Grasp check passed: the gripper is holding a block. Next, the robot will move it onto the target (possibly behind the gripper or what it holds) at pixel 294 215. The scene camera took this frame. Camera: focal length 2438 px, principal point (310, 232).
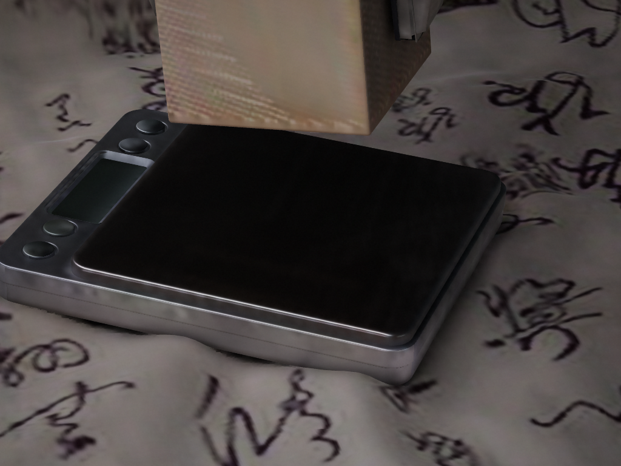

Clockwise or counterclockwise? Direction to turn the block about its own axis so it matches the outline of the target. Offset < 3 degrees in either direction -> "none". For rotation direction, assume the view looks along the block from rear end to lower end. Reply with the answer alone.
none
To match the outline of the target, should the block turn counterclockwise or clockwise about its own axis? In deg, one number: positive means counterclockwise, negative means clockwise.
0
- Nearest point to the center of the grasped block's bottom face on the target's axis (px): (299, 99)
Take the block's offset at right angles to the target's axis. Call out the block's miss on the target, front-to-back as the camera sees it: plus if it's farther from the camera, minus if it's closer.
+7.4 mm
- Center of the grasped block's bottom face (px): (302, 88)
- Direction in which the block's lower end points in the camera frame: [0.08, 0.89, 0.44]
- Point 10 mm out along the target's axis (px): (295, 185)
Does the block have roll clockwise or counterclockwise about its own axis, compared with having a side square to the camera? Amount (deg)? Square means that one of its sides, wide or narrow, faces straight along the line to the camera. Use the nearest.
Clockwise, 21 degrees
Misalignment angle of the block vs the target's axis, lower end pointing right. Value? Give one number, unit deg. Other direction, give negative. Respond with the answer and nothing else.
7
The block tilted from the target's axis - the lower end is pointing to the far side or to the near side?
Near side
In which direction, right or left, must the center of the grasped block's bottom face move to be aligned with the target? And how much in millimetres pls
Left, 0.7 mm
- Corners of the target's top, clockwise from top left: (197, 110), (506, 173), (407, 338), (63, 261)
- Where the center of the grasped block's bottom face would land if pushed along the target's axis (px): (297, 203)
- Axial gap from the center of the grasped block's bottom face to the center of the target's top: 37.8 mm
